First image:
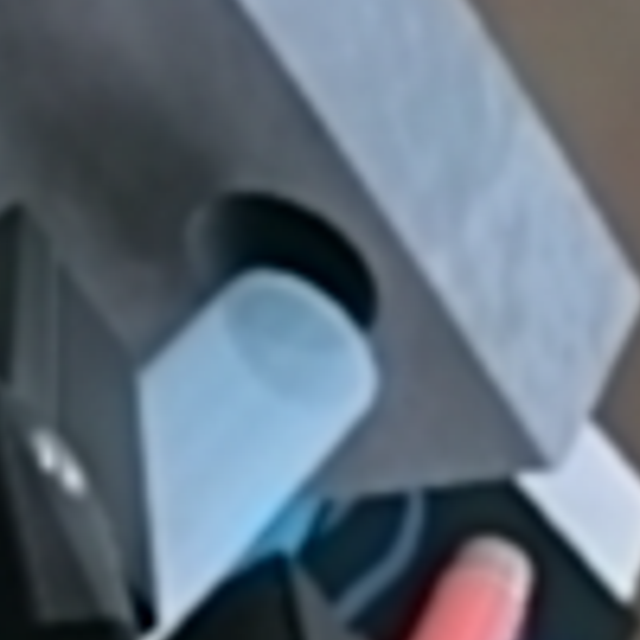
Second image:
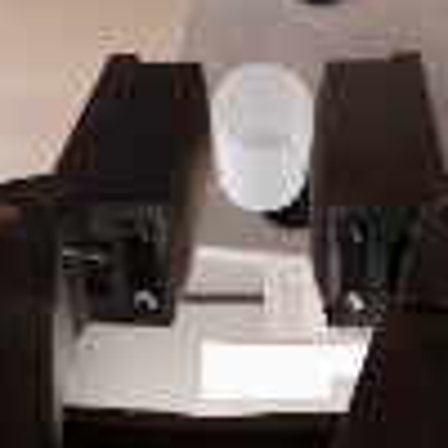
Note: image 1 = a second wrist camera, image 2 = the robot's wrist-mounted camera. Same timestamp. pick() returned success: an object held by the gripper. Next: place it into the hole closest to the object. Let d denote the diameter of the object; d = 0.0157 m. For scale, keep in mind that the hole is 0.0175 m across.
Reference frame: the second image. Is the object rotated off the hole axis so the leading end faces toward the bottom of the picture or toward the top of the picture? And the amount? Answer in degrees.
Down, 7 degrees
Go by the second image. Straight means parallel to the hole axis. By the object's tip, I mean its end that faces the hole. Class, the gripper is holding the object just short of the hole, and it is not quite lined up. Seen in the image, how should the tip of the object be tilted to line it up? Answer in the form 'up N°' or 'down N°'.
up 7°
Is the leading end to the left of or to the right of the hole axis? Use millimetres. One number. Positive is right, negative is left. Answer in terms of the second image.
-6
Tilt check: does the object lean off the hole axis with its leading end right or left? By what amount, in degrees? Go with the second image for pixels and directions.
Left, 7 degrees
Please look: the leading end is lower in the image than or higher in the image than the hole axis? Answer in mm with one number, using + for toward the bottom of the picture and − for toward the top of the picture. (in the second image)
-2
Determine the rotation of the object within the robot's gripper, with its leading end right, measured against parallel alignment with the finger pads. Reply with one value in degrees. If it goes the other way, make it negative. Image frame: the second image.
-4
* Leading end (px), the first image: (297, 346)
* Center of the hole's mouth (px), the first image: (281, 273)
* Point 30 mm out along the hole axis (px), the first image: (117, 531)
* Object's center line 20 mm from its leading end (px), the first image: (157, 496)
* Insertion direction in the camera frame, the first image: [0.46, -0.70, 0.55]
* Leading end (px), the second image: (262, 170)
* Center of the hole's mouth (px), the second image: (297, 183)
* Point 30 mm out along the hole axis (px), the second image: (278, 148)
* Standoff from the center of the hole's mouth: 2 mm
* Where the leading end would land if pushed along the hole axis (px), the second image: (264, 172)
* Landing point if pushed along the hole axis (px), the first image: (307, 330)
